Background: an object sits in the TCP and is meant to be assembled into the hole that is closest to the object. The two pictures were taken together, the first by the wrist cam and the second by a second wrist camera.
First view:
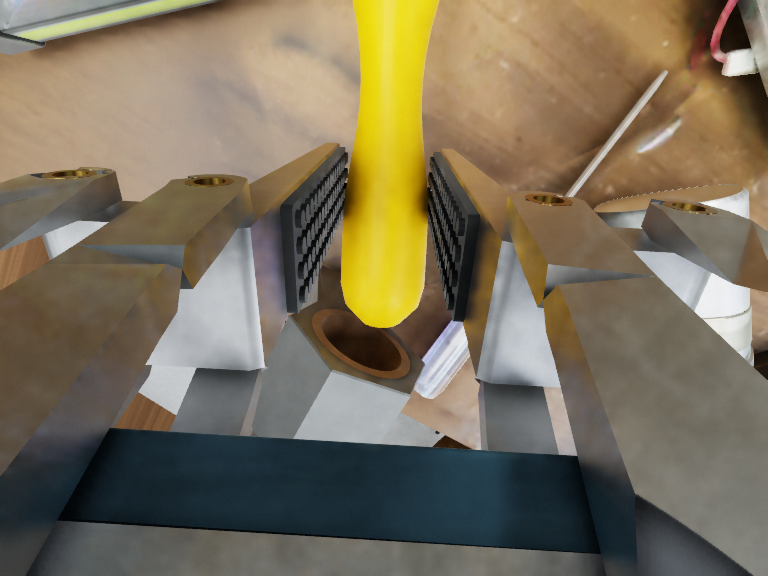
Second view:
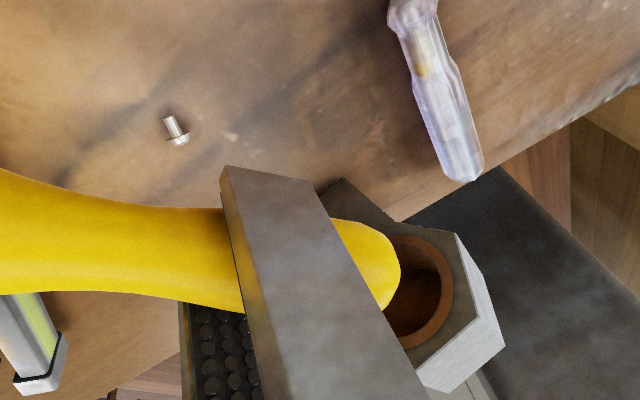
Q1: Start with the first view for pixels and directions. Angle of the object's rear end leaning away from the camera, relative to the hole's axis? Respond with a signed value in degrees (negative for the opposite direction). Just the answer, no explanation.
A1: -6

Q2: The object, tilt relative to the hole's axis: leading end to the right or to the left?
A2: right

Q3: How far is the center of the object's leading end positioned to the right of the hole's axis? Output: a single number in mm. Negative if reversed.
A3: +1.8

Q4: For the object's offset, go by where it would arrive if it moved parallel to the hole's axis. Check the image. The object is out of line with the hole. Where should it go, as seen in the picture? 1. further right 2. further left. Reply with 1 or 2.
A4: 2
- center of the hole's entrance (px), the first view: [362, 340]
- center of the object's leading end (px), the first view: [381, 319]
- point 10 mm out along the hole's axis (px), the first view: [375, 318]
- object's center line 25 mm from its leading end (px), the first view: [383, 251]
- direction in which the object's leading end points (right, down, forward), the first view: [-0.03, 0.93, 0.36]
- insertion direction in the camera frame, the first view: [-0.47, 0.83, 0.30]
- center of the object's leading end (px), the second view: [384, 272]
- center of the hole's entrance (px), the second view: [393, 287]
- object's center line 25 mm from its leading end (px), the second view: [317, 266]
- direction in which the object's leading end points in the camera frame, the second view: [0.85, 0.18, 0.50]
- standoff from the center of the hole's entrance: 10.6 mm
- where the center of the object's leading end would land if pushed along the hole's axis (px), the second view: [397, 283]
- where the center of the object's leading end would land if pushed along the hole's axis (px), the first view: [367, 342]

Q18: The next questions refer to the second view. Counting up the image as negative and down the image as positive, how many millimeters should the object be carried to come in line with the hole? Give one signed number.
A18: +1.0 mm

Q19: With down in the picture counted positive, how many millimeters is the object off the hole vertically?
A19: -1.0 mm

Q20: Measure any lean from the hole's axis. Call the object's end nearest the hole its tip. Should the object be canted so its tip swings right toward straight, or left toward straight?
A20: Left

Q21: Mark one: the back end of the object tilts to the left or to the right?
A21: left
